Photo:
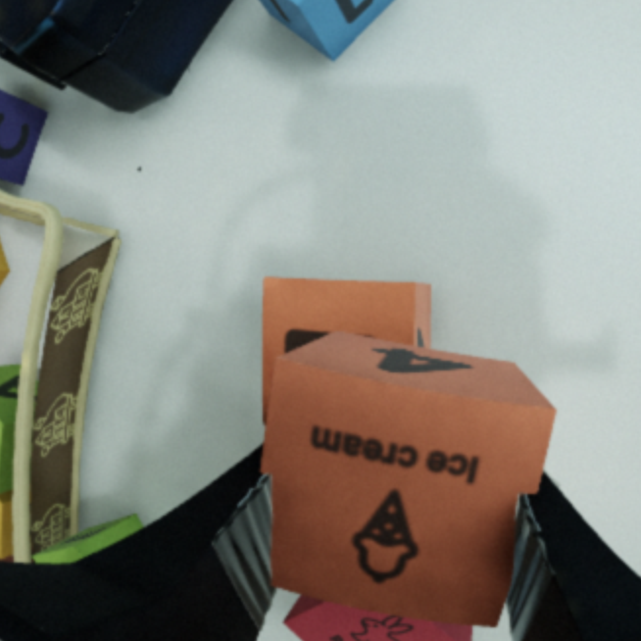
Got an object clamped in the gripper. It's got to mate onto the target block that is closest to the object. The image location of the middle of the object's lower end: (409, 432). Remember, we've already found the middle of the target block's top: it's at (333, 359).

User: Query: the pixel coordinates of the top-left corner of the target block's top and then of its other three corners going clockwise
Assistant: (262, 275), (415, 280), (414, 441), (262, 426)
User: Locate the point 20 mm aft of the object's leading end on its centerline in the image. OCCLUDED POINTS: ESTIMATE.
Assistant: (403, 458)
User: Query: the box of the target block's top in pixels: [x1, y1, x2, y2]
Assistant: [262, 275, 415, 441]
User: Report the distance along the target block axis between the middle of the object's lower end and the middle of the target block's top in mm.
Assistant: 13 mm
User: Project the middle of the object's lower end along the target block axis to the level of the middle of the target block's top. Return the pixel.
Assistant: (415, 420)
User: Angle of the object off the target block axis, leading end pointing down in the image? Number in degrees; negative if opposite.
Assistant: -1
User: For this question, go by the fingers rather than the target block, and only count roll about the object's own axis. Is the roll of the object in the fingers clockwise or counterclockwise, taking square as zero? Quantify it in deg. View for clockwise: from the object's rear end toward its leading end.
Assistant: 8 deg clockwise
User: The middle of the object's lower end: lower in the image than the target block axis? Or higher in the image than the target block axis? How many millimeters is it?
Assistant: 18 mm lower
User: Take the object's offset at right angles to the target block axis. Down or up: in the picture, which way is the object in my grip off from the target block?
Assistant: down
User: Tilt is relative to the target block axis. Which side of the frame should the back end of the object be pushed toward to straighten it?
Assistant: Left
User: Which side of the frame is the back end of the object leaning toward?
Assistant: Right
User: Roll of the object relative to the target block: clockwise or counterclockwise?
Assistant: Clockwise
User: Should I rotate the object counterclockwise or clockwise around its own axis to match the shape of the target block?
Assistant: Counterclockwise
